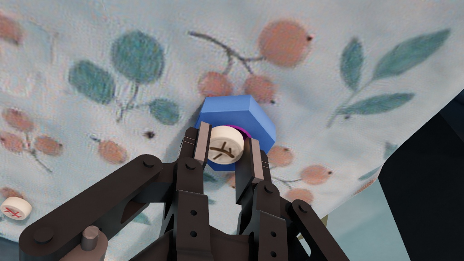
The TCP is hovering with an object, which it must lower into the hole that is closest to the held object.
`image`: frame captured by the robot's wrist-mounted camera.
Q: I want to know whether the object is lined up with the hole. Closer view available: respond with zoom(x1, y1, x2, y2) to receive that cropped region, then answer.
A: zoom(160, 90, 260, 190)
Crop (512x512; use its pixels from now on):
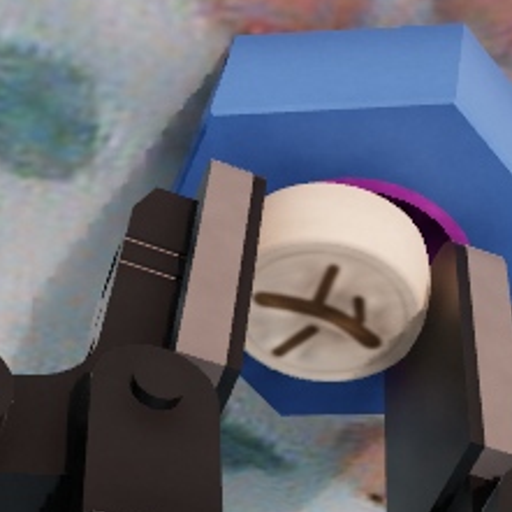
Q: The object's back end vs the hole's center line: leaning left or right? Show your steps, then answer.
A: Leading end at [328, 256]
10 mm back along its center line: [322, 313]
If it were straight, that would be at [318, 309]
The difference has a component of 4.6 px right
At about 8.47 px/mm, that's 4.6 / 8.47 = 0.5 mm
Its back end leans asin(0.5 / 10) = 3° that way, so its leading end points left
Answer: Right
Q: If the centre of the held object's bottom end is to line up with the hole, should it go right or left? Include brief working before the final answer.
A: Leading end at [328, 256], hole at [359, 273]
Gap along the axis ≈ 3.2 mm
Pushed straight in, it lands at [332, 240]
Its miss has a component of 33.4 px left
Scale that way ≈ 7.95 px/mm
Offset = 33.4 / 7.95 = 4.2 mm
Answer: Right
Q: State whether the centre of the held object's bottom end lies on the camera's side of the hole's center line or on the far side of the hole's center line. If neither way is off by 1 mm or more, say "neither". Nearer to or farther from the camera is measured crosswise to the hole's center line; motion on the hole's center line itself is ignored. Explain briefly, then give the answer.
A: Leading end at [328, 256], hole at [359, 273]
Gap along the axis ≈ 3.2 mm
Pushed straight in, it lands at [332, 240]
Its miss has a component of 28.1 px towards the camera
Scale that way ≈ 6.13 px/mm
Offset = 28.1 / 6.13 = 4.6 mm
Answer: Camera's side
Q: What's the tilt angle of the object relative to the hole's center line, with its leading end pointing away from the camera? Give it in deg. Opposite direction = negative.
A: -3
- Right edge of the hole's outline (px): [461, 292]
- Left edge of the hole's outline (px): [257, 254]
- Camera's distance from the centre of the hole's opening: 18.9 cm
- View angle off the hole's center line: 40 deg
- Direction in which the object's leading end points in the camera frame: [0.06, -0.65, 0.75]
